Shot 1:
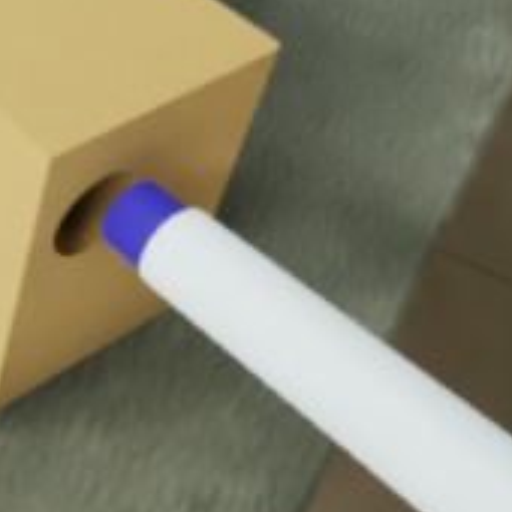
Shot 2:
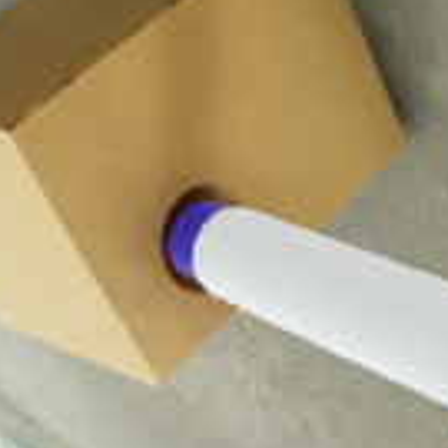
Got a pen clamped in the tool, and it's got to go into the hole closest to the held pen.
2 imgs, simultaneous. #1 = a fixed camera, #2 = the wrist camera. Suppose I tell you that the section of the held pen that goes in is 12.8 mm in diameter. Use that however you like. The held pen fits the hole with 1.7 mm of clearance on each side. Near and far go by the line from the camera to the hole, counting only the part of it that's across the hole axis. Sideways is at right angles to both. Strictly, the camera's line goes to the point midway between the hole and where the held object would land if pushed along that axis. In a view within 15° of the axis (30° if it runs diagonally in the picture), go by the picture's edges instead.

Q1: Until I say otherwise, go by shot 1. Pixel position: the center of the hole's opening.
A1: (96, 213)
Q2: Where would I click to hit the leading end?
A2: (129, 211)
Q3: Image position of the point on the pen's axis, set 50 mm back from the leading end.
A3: (465, 476)
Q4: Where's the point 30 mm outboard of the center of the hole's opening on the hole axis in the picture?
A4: (261, 367)
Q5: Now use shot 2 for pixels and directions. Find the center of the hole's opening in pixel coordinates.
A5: (205, 239)
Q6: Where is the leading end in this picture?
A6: (201, 239)
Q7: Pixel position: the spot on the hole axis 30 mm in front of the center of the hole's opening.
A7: (342, 269)
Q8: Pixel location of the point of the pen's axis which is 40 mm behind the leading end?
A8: (374, 311)
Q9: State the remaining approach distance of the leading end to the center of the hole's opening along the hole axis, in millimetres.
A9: 4 mm
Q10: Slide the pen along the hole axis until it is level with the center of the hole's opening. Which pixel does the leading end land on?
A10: (187, 235)
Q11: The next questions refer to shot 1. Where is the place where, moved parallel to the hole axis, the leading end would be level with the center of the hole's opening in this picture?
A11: (112, 196)
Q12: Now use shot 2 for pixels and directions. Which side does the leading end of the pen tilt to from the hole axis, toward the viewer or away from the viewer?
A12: Away
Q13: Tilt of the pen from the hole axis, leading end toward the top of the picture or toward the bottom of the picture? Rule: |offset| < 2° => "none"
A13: Up
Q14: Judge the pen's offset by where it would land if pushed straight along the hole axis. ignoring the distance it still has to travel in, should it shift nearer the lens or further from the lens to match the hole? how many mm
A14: further from the lens, 4 mm
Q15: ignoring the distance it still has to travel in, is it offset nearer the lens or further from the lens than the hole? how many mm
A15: nearer the lens, 4 mm
